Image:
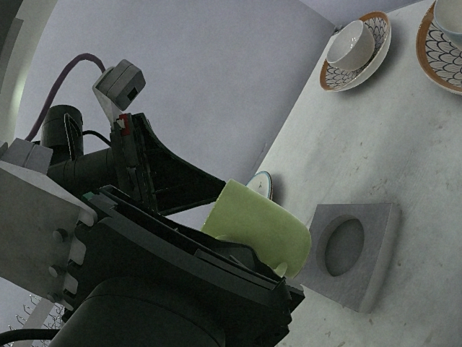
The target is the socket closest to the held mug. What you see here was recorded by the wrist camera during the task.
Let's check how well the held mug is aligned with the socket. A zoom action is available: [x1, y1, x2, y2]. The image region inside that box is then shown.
[170, 77, 440, 347]
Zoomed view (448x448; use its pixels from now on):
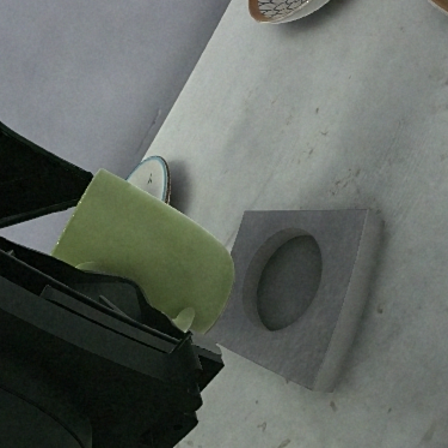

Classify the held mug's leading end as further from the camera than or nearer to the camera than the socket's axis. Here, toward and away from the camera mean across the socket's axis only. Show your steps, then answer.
Leading end at (210, 300), socket at (279, 278)
Gap along the axis ≈ 42.1 mm
Pushed straight in, it lands at (254, 315)
Its miss has a component of 9.0 px further from the camera
Scale that way ≈ 0.97 px/mm
Offset = 9.0 / 0.97 = 9.3 mm
=> further

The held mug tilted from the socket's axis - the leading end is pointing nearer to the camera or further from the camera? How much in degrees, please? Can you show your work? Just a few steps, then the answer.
If it were straight, the held mug would be seen about 54° from end-on
It's seen about 68° from end-on
Its rear end leans 68 - 54 = 14° further from the camera, so its leading end points nearer to the camera
=> nearer, 14°

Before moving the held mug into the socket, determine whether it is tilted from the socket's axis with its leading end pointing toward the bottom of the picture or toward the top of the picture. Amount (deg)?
down, 5°

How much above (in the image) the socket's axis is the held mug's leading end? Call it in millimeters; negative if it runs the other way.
-29.4

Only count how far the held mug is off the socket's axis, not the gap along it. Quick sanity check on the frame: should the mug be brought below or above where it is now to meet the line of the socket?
Above

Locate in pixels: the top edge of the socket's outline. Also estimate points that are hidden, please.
(296, 227)

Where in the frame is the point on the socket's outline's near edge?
(317, 289)

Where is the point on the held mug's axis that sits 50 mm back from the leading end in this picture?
(143, 266)

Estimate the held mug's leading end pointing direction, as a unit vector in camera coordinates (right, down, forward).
[0.88, 0.48, -0.05]

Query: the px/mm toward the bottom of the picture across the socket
1.5

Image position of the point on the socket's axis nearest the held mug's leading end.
(236, 260)
